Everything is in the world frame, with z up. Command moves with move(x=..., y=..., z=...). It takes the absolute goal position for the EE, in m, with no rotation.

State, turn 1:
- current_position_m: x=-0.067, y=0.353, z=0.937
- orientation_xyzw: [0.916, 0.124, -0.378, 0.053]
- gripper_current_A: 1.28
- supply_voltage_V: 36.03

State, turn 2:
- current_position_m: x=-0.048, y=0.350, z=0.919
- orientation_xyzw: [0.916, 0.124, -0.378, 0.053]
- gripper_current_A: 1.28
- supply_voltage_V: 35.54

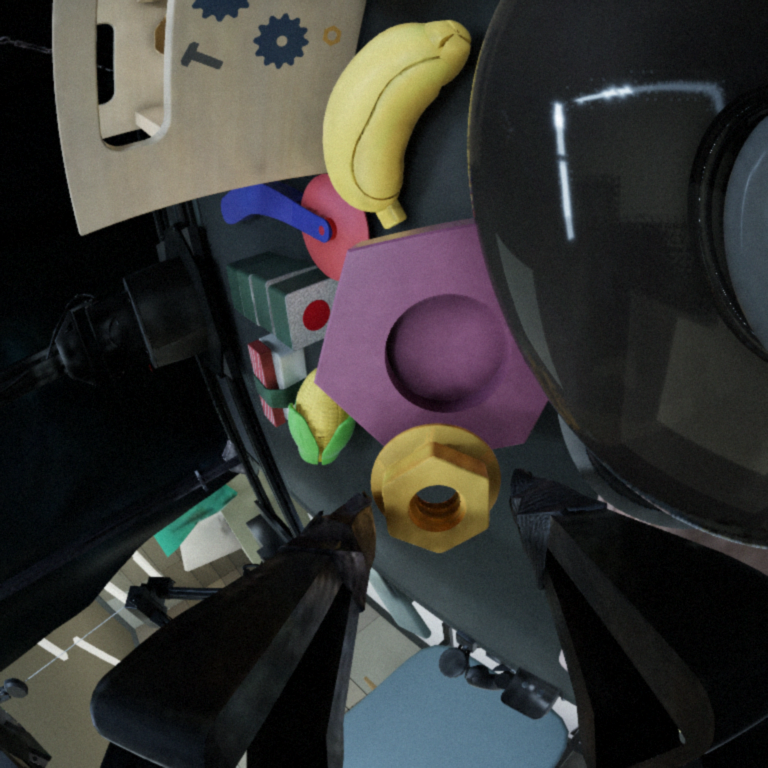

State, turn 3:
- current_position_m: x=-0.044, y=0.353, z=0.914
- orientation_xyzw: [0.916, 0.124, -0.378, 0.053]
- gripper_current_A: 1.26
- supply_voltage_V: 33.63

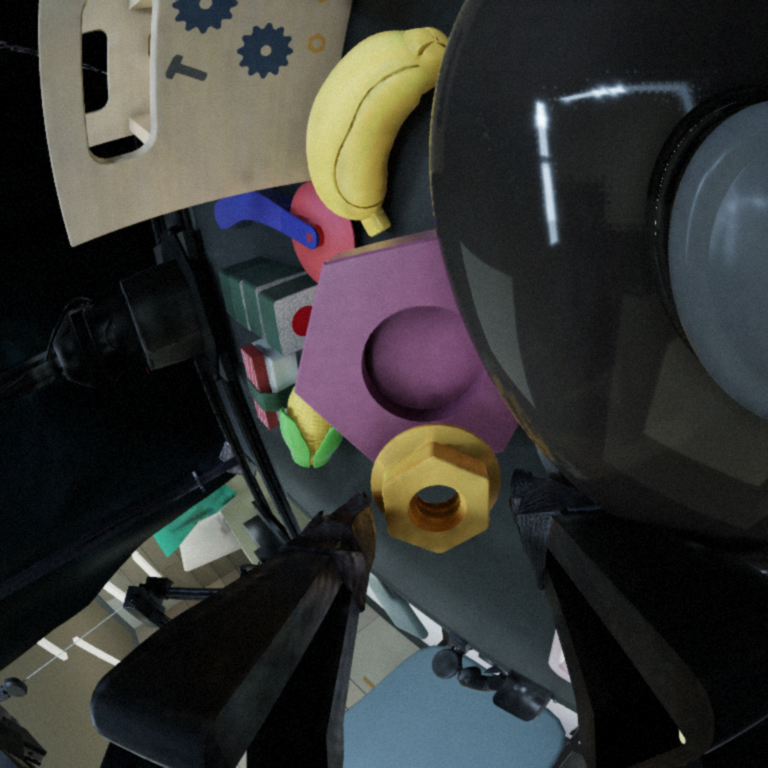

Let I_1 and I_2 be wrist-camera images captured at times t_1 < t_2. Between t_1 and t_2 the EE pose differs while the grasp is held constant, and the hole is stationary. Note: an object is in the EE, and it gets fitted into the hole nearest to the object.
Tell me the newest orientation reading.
[0.916, 0.124, -0.378, 0.053]

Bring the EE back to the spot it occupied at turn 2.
move(x=-0.048, y=0.350, z=0.919)

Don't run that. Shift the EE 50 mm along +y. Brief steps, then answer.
Now at x=-0.044, y=0.353, z=0.914
Move by x=0.000, y=0.050, z=0.000
x: -0.044 + 0.000 = -0.044
y: 0.353 + 0.050 = 0.403
z: 0.914 + 0.000 = 0.914
Final answer: move(x=-0.044, y=0.403, z=0.914)
